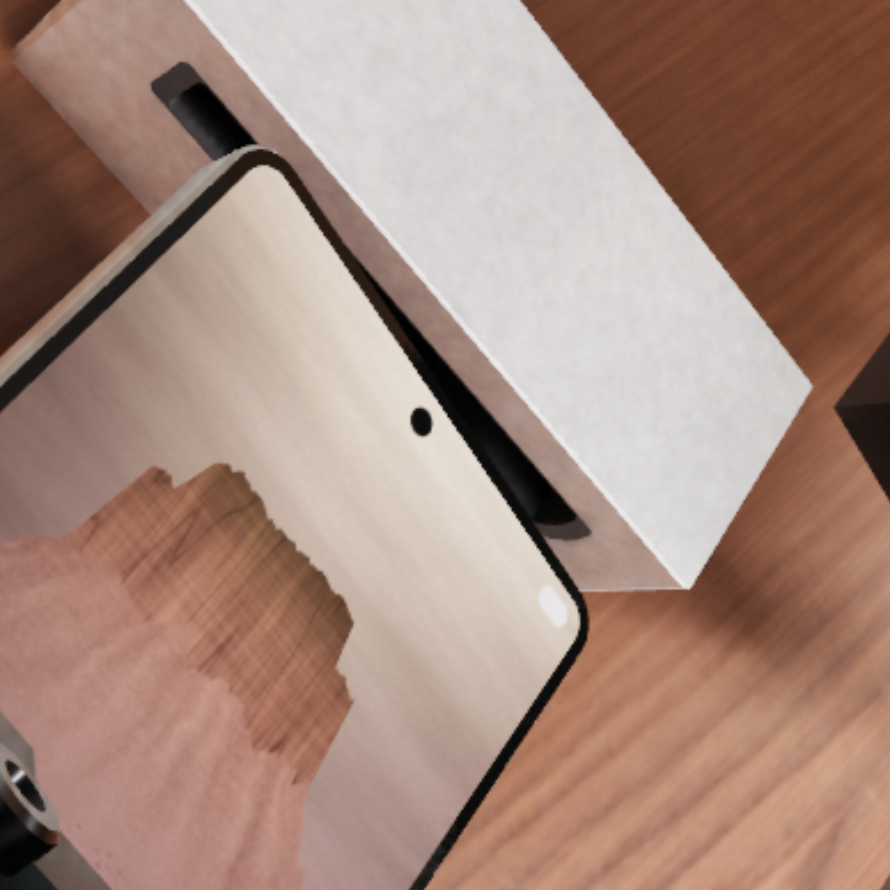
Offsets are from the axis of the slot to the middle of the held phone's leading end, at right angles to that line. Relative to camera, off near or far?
Near

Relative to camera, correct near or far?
Far

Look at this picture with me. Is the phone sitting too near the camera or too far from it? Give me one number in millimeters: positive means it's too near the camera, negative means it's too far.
+8.8 mm

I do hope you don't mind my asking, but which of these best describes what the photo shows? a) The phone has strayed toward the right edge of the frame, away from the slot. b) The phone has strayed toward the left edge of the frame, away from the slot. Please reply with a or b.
a

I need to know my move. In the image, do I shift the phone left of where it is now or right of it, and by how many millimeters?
Left of it, 9.9 mm

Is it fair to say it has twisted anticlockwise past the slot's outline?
No

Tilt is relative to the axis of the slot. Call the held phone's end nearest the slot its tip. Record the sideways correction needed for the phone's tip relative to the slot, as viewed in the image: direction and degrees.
Left, 3°

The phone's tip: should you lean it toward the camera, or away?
toward
